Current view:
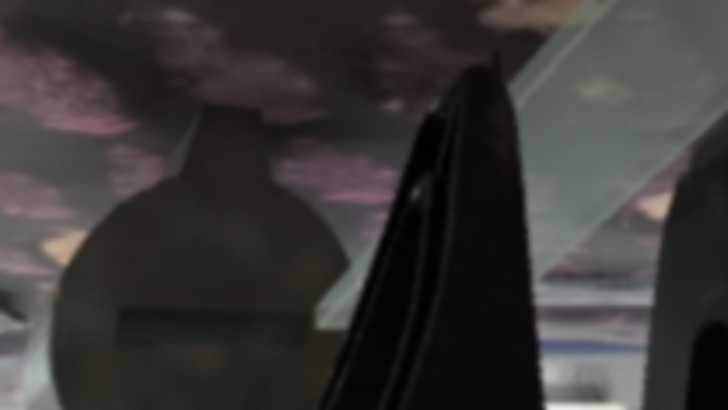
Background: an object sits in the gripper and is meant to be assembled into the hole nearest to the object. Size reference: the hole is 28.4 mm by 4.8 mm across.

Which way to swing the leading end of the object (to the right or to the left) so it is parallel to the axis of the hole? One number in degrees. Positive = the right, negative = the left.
2

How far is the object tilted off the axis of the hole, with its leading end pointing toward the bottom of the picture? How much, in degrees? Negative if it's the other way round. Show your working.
Leading end at [403, 316]
50 mm back along its center line: [557, 162]
If it were straight, that would be at [547, 237]
The difference has a component of 77.7 px toward the top of the picture
At about 8.47 px/mm, that's 77.7 / 8.47 = 9.2 mm
Its rear end leans asin(9.2 / 50) = 11° that way, so its leading end points toward the bottom of the picture
=> 11

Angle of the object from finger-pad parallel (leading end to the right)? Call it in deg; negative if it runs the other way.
0

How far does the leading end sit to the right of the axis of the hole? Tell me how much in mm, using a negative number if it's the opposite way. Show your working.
Leading end at [403, 316], hole at [214, 326]
Gap along the axis ≈ 18.2 mm
Pushed straight in, it lands at [364, 338]
Its miss has a component of 150.4 px to the right
Scale that way ≈ 6.36 px/mm
Offset = 150.4 / 6.36 = 23.6 mm
=> 23.6

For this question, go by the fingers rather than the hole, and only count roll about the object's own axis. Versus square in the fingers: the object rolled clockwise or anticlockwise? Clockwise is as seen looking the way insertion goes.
anticlockwise

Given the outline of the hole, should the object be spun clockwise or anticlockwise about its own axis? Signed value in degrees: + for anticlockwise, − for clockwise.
-3

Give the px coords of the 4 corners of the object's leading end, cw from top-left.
[315, 307], [483, 305], [486, 325], [316, 329]

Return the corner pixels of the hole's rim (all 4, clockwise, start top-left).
[118, 307], [307, 313], [305, 345], [114, 341]

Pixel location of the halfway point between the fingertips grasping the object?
[592, 127]

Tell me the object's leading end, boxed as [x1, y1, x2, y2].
[315, 305, 486, 329]

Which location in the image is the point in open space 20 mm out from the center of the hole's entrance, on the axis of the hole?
[246, 301]

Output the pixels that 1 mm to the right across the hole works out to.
6.7

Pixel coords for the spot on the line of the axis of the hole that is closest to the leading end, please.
[242, 303]
